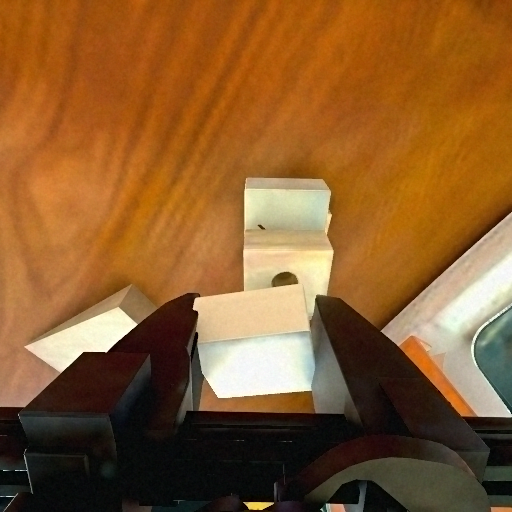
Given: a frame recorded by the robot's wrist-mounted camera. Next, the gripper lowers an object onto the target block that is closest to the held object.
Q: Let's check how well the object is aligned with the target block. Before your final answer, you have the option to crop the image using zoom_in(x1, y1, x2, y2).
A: zoom_in(90, 160, 370, 440)
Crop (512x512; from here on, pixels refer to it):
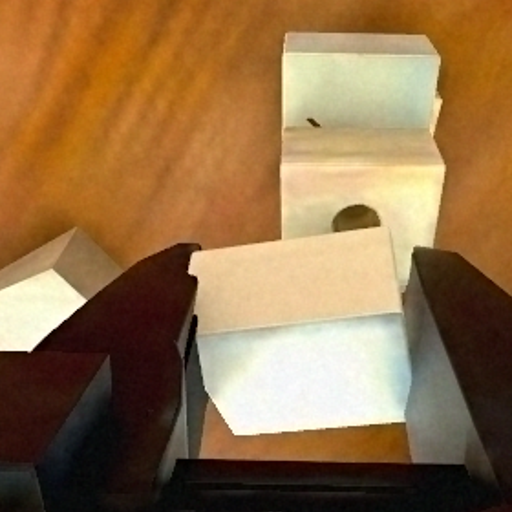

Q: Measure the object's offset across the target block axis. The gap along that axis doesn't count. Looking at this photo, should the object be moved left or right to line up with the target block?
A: It should be moved right.

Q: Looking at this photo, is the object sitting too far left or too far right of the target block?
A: It's sitting too far left.

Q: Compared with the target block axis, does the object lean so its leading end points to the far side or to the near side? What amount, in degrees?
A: near side, 10 degrees

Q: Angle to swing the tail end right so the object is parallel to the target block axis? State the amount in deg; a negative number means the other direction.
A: 1

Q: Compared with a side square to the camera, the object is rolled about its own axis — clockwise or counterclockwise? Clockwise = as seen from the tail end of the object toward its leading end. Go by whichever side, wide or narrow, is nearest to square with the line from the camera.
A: counterclockwise

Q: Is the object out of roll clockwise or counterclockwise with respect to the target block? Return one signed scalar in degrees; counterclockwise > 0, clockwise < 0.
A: 12

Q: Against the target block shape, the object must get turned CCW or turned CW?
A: CW

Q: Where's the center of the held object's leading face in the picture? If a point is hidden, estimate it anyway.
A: [307, 296]

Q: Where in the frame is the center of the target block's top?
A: [358, 229]

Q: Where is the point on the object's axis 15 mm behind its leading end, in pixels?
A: [306, 381]

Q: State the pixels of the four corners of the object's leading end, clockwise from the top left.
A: [190, 250], [389, 223], [407, 336], [243, 353]

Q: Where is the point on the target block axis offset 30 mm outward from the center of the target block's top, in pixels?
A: [375, 349]

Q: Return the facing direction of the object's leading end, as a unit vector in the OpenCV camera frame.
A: [0.01, -0.65, 0.76]

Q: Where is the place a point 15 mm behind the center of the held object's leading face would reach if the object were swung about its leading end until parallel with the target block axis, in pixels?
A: [307, 370]
